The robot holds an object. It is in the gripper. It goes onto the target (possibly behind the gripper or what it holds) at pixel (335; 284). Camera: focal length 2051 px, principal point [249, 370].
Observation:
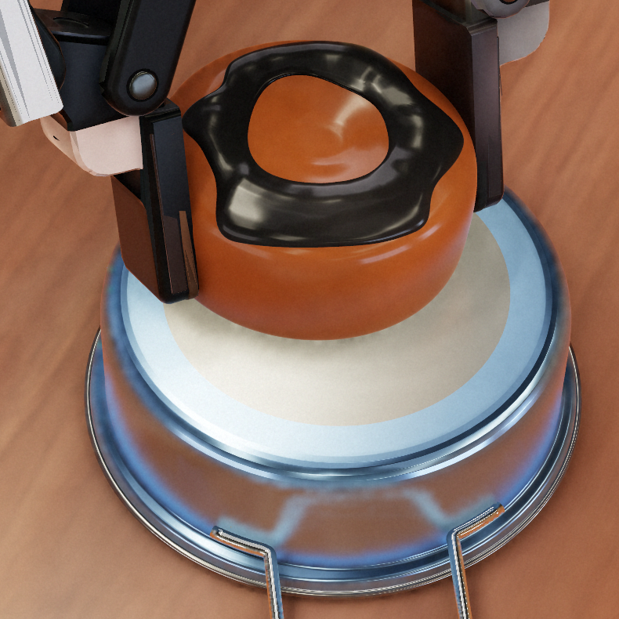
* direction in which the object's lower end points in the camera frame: [-0.07, 0.65, 0.76]
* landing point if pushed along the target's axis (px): [305, 252]

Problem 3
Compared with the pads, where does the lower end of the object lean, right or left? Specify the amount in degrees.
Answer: 0°
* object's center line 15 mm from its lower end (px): [312, 172]

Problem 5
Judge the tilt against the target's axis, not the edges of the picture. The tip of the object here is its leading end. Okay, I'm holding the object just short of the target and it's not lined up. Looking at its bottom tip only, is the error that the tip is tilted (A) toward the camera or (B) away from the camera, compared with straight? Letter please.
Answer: A
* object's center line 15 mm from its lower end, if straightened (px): [306, 175]
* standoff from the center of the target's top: 6 mm

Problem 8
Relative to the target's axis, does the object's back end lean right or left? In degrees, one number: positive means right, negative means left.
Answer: 4

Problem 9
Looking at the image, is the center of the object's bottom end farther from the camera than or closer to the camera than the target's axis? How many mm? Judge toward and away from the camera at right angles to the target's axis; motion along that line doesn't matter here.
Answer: 8 mm farther

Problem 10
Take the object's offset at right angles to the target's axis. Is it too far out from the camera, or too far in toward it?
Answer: Too far out from the camera, 8 mm.
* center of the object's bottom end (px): [305, 229]

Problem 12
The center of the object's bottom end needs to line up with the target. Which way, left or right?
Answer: right

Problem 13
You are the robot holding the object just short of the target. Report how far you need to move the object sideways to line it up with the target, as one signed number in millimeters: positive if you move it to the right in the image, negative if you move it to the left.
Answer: +6 mm
